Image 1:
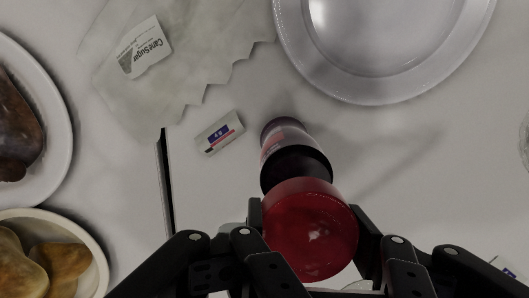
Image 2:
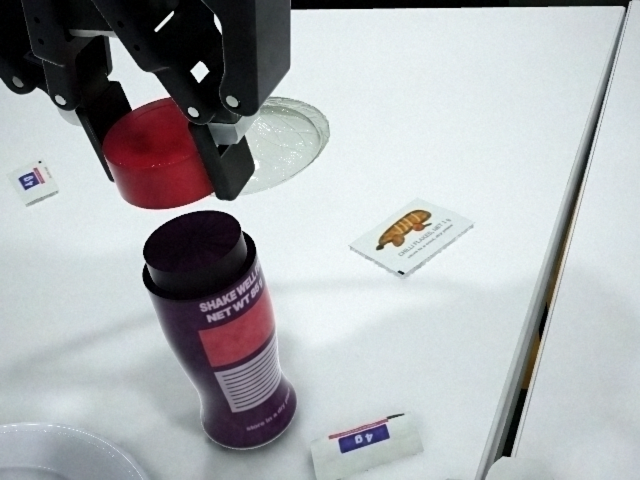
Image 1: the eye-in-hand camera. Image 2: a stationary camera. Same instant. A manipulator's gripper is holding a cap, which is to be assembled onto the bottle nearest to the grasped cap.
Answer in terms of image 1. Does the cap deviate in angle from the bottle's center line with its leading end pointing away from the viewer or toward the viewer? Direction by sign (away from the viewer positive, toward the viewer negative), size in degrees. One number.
3

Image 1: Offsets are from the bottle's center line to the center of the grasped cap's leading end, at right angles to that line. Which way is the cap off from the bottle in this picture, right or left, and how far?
Left, 3 mm

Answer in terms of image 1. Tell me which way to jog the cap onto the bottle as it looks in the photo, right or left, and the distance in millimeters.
Right, 3 millimeters

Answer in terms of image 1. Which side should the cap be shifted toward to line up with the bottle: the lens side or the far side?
the lens side

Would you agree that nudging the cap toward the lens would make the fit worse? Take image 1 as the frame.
No
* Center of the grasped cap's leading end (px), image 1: [302, 219]
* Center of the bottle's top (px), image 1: [298, 186]
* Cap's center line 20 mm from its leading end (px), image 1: [308, 240]
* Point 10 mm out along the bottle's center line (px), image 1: [301, 194]
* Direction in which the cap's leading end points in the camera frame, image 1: [-0.01, -0.26, 0.96]
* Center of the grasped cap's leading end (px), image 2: [178, 170]
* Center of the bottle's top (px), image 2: [191, 240]
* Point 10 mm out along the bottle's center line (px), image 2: [185, 220]
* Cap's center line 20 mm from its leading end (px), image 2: [163, 128]
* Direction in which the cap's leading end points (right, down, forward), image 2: [0.19, 0.75, 0.63]
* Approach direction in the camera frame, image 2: [0.18, 0.79, 0.59]
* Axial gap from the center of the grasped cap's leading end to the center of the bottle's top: 33 mm
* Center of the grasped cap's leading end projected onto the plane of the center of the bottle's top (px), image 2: [200, 235]
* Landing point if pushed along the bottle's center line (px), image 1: [295, 191]

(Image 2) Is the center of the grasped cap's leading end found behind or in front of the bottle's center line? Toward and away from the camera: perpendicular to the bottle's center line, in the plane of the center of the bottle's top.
Behind
